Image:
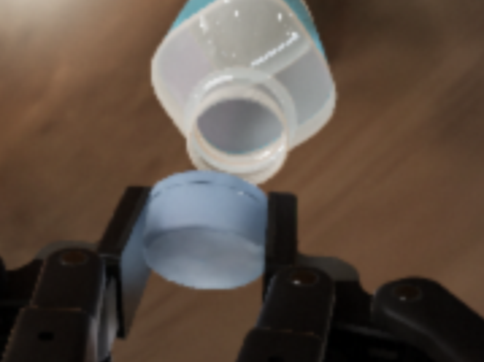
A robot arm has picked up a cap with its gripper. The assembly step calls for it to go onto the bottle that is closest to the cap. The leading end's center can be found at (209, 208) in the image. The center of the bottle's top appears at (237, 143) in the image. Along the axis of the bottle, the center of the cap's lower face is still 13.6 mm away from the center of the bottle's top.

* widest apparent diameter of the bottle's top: 102 px
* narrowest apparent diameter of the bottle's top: 92 px
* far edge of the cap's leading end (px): (205, 240)
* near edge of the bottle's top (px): (244, 95)
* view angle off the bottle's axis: 23 deg
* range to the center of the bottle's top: 17.5 cm
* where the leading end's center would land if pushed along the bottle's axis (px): (213, 183)
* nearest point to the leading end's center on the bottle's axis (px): (235, 165)
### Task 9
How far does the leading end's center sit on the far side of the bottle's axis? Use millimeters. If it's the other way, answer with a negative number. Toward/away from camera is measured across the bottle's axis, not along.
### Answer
12.7
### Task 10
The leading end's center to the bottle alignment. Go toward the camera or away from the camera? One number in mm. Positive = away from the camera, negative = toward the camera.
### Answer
-12.7
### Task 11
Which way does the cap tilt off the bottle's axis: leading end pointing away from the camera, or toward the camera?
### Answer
toward
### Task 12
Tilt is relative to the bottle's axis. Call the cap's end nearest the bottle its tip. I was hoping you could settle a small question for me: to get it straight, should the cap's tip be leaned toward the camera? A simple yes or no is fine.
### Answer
No
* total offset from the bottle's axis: 13.6 mm
